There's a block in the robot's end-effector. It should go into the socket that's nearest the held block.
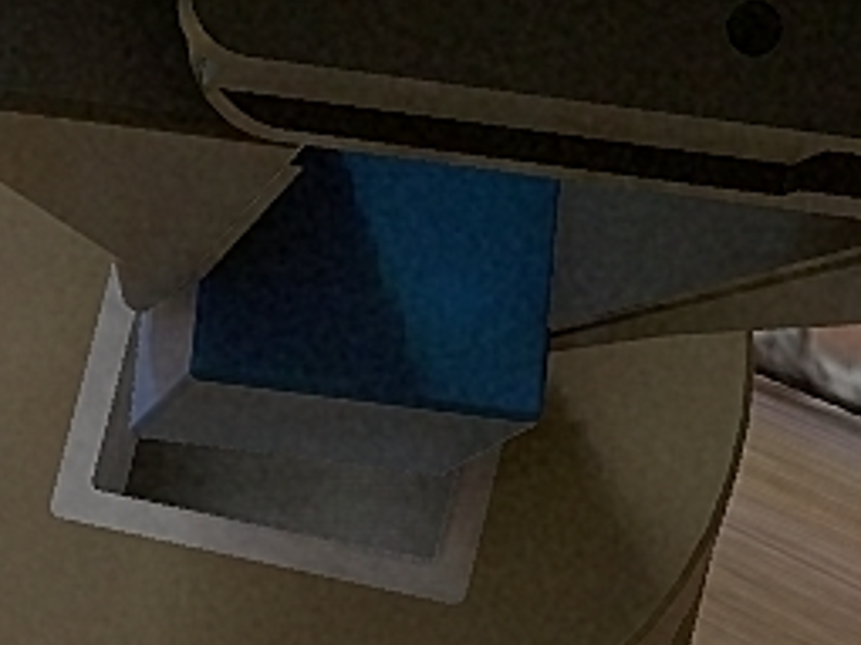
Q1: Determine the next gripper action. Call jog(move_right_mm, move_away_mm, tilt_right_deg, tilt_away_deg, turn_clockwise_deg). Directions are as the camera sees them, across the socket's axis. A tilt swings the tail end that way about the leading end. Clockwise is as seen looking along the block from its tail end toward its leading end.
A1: jog(-1.2, -3.2, -16, 8, 8)
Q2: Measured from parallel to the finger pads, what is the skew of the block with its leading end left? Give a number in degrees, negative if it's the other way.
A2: +1
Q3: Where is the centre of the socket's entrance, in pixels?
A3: (302, 357)
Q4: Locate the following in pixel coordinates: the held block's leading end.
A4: (301, 300)
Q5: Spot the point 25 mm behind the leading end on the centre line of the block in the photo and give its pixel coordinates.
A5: (385, 225)
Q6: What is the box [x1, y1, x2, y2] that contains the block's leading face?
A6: [127, 124, 472, 477]
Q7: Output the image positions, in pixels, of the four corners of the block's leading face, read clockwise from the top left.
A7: (160, 124), (472, 166), (444, 477), (127, 437)
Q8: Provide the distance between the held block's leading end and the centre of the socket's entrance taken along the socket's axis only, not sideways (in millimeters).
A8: 4.6 mm
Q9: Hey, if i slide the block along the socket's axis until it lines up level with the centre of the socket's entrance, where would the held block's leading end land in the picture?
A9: (306, 315)
